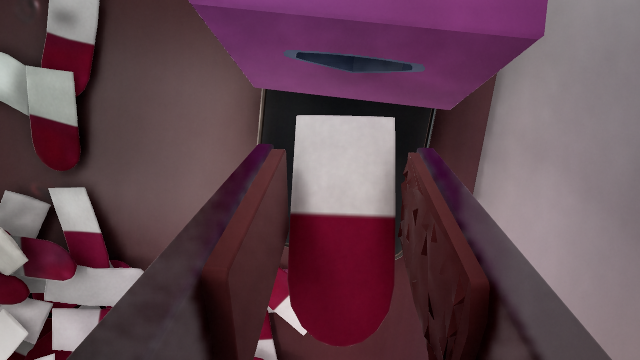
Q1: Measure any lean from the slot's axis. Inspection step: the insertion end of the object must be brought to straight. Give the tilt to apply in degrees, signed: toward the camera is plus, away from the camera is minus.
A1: 5°

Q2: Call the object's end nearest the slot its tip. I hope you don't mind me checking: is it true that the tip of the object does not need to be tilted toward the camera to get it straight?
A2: No

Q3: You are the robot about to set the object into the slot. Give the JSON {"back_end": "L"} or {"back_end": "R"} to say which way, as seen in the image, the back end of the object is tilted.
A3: {"back_end": "R"}

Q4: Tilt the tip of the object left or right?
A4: Right

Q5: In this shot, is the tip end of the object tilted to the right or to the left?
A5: It's tilted to the left.
